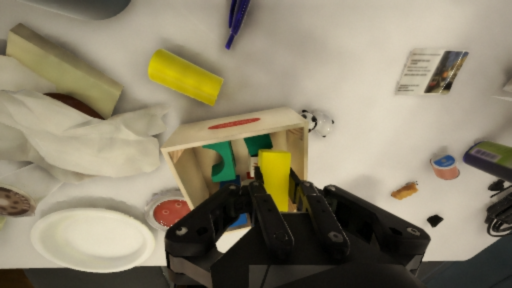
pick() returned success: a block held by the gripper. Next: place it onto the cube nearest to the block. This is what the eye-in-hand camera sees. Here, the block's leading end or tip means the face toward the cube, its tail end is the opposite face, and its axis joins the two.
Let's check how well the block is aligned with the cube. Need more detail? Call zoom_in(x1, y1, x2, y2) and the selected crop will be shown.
zoom_in(220, 120, 320, 220)
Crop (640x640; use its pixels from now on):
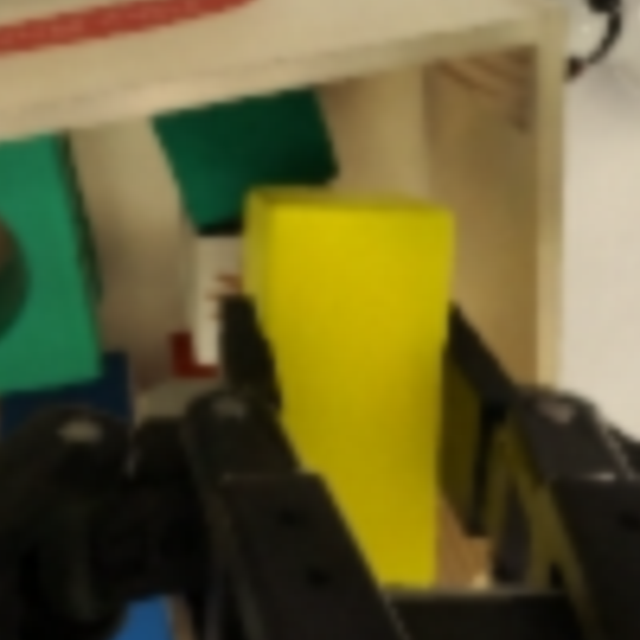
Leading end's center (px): [320, 350]
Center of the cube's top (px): [274, 298]
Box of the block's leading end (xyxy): [234, 185, 406, 511]
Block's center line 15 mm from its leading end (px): [333, 374]
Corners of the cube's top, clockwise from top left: [195, 235], [357, 225], [345, 356], [194, 368]
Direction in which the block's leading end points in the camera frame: [-0.06, -0.06, 1.00]
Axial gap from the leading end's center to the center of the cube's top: 14 mm
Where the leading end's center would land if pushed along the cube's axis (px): [303, 304]
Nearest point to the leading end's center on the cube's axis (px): [288, 344]
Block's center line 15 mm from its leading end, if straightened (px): [340, 406]

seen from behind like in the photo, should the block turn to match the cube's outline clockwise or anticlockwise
anticlockwise

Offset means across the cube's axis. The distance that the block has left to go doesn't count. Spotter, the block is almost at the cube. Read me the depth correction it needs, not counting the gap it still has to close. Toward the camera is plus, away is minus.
+4 mm

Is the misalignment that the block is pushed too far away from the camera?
Yes

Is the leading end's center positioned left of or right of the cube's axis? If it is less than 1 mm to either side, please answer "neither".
Right

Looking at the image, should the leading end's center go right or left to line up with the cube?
Left

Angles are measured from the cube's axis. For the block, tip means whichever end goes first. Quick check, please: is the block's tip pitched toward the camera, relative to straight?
No

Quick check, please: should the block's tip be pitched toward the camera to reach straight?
Yes
